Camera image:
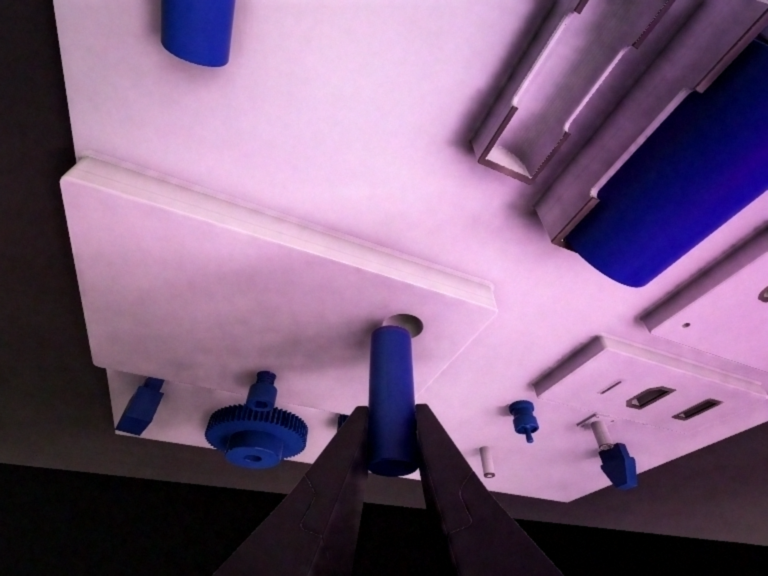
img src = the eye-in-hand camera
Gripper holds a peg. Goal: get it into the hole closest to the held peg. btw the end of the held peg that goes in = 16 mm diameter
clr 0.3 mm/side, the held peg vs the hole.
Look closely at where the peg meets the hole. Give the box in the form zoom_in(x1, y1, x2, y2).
zoom_in(260, 240, 510, 490)
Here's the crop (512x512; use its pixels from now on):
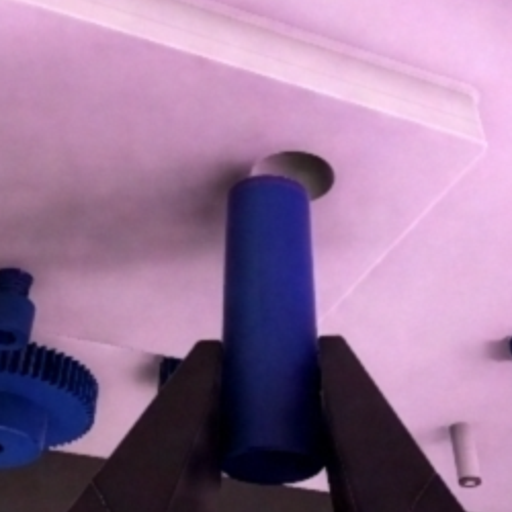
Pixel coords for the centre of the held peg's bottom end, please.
(267, 198)
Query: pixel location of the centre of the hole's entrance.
(291, 179)
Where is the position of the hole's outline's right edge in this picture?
(334, 178)
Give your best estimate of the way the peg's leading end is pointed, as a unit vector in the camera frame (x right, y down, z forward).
[0.00, -0.73, 0.68]
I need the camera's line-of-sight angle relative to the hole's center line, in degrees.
51.4 deg
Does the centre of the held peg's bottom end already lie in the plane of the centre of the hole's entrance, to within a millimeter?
No
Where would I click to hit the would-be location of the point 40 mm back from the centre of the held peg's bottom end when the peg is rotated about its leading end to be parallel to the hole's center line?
(271, 403)
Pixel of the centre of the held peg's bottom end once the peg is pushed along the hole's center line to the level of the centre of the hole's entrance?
(267, 171)
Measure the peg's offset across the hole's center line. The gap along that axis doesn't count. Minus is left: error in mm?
-5 mm
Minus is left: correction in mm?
5 mm
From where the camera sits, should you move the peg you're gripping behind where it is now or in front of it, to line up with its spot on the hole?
Behind
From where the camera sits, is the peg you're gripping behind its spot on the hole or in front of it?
In front
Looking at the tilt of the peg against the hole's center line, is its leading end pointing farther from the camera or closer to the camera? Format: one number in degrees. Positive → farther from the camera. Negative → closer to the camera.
-1.4
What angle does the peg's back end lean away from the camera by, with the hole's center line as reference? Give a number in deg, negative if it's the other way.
1.4
